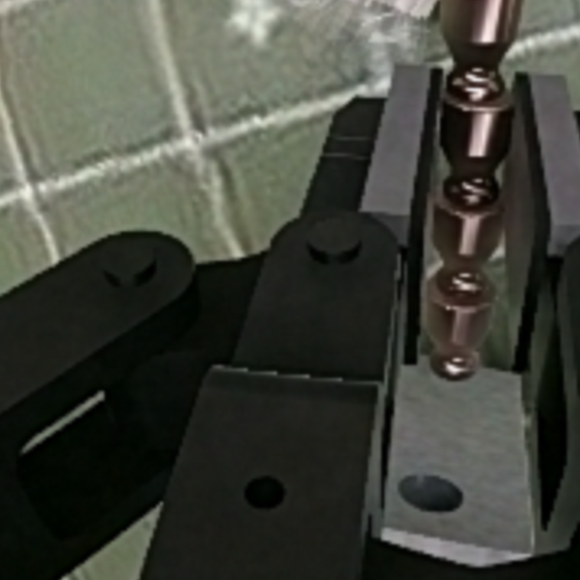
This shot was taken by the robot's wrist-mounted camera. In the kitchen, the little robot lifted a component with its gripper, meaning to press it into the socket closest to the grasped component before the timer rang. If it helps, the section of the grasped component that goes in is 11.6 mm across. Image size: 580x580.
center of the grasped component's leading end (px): (453,367)
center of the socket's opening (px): (430,492)
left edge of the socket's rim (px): (398,484)
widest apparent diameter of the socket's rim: 67 px
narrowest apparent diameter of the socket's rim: 36 px
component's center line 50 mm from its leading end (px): (478,78)
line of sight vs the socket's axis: 56°
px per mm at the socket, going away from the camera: 3.0
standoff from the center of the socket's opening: 28.6 mm
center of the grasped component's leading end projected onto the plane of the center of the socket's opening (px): (418,502)
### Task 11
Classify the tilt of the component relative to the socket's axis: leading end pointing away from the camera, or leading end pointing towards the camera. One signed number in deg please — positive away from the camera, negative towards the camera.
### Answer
13
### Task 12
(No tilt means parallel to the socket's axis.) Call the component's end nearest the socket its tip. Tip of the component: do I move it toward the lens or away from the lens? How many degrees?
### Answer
Toward the lens, 13°
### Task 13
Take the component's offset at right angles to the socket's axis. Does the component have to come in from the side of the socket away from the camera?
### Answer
No
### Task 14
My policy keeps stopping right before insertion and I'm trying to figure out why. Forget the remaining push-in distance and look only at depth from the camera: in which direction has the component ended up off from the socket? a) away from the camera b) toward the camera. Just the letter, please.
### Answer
b
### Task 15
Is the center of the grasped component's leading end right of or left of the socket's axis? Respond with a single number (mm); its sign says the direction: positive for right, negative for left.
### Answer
-1.7
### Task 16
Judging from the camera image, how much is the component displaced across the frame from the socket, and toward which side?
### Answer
1.7 mm toward the left
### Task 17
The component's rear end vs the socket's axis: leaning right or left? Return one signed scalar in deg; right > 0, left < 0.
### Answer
-7
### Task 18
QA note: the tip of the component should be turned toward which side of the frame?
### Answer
Left
